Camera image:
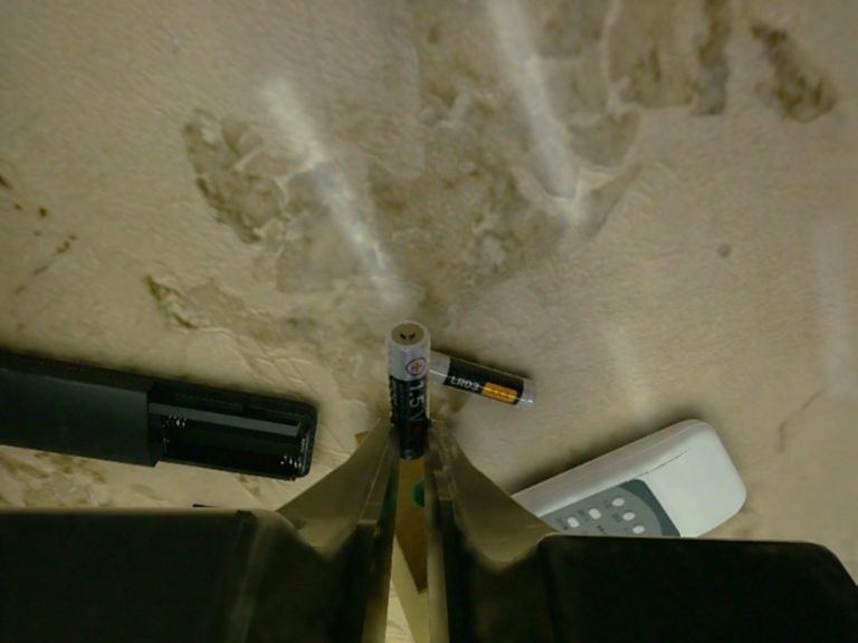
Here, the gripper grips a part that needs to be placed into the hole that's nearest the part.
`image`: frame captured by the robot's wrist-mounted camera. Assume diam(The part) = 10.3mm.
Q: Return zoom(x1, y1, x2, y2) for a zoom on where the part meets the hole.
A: zoom(290, 310, 550, 570)
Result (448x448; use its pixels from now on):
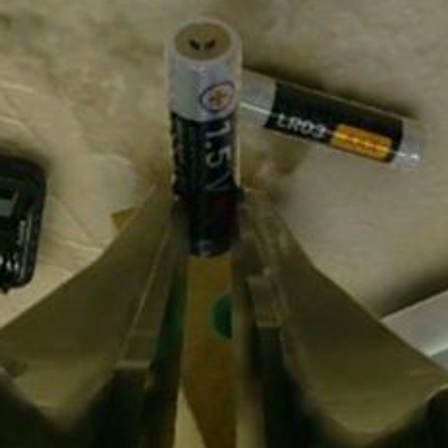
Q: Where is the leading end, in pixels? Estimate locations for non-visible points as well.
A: (206, 233)
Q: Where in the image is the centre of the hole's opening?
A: (241, 315)
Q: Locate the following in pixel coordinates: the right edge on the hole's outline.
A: (271, 315)
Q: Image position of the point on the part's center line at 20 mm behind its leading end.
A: (205, 154)
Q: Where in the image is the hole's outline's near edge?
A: (241, 340)
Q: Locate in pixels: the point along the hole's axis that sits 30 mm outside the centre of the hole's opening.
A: (244, 193)
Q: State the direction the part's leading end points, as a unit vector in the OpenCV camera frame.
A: [-0.01, 0.76, 0.65]
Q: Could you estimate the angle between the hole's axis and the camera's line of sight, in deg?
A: 40
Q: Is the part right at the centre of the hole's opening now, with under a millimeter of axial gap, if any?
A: No
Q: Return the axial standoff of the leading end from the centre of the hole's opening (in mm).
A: 23
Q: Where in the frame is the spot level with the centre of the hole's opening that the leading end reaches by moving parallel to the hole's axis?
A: (207, 326)
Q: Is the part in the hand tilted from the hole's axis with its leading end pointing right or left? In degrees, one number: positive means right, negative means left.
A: 0
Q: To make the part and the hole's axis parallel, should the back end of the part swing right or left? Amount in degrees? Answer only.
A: 0°
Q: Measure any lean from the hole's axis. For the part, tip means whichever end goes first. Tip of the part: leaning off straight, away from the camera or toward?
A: Away
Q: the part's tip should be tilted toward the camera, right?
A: yes
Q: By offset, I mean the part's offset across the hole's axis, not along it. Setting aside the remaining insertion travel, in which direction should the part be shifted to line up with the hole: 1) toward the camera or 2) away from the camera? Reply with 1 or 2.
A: 2
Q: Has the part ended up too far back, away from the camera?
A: No
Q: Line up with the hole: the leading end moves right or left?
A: Right
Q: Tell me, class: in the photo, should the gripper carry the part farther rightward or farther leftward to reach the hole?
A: It should carry it farther rightward.
